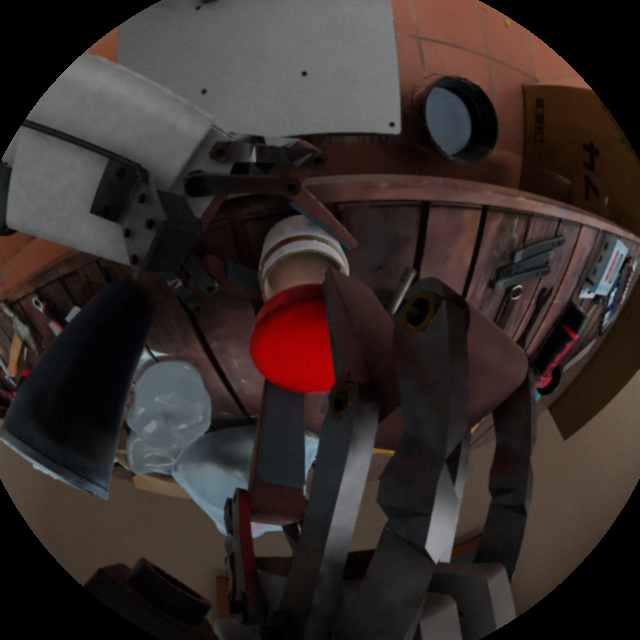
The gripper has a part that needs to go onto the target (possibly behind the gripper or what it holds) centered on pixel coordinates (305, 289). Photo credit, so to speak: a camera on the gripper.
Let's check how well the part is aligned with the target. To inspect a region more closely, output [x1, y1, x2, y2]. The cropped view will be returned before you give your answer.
[240, 220, 430, 410]
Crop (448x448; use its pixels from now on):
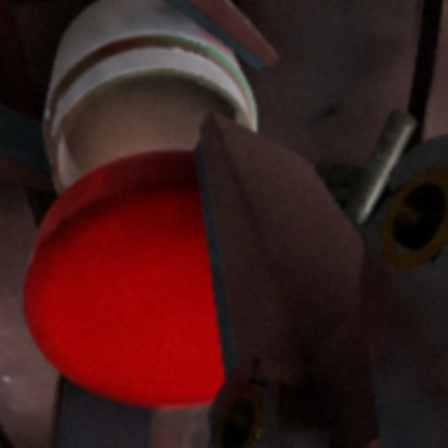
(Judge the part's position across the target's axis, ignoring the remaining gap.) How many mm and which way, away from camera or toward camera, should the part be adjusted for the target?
4.4 mm toward the camera.
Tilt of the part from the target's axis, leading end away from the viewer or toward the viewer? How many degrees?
away, 6.2 deg
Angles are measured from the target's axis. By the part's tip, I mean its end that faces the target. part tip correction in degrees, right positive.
-2.5
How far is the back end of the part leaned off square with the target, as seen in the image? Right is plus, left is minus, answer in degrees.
-2.5°
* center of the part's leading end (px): [170, 274]
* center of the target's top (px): [155, 164]
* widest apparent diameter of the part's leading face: 274 px
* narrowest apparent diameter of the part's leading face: 219 px
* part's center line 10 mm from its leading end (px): [172, 306]
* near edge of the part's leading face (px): [154, 149]
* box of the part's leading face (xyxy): [32, 149, 306, 368]
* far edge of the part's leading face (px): [183, 367]
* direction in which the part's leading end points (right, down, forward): [-0.07, -0.56, 0.83]
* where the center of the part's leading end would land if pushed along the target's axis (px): [157, 178]
